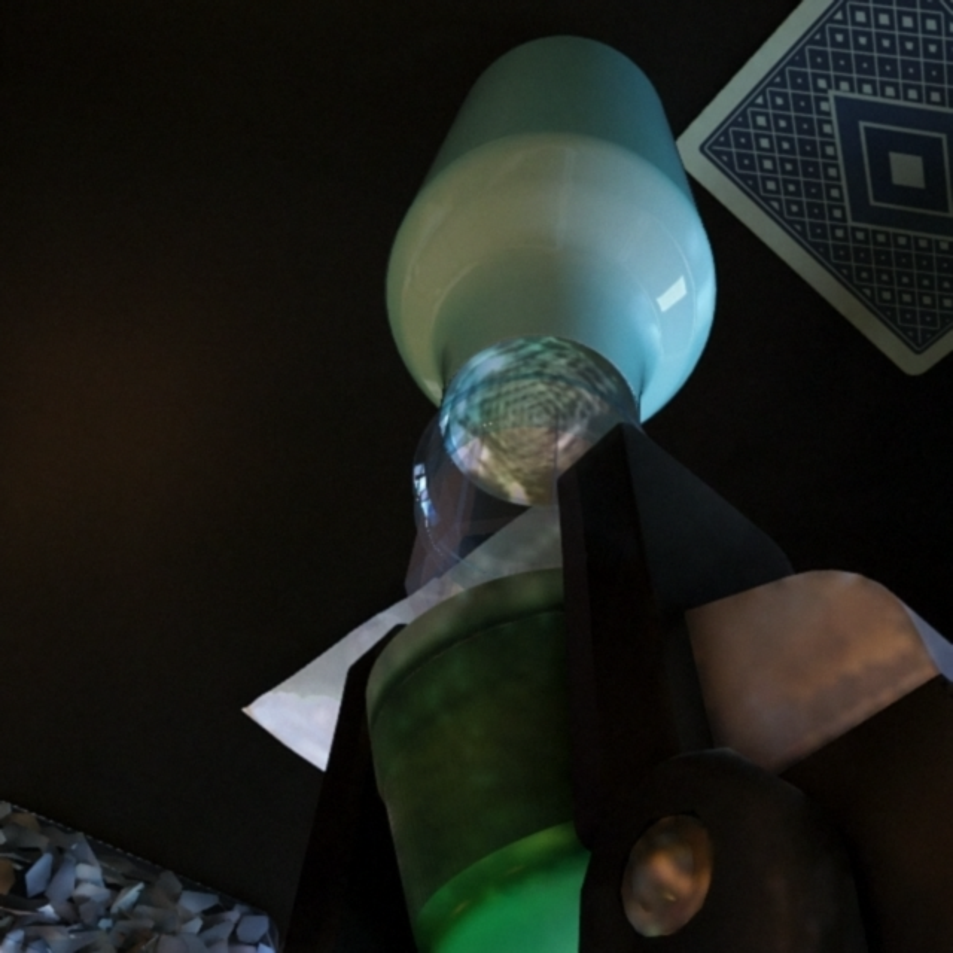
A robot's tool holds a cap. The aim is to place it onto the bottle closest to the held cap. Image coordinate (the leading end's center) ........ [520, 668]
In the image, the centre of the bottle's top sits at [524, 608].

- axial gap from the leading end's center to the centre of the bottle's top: 5.2 mm
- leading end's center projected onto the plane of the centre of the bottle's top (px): [523, 626]
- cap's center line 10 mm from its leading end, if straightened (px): [512, 766]
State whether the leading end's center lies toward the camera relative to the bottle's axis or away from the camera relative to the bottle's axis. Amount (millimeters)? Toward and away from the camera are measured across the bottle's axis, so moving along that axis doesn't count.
2.0 mm away
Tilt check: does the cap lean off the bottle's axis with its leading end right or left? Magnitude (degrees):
19° left
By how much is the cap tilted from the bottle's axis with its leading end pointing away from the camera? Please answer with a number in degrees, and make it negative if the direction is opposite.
-11
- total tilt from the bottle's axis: 22°
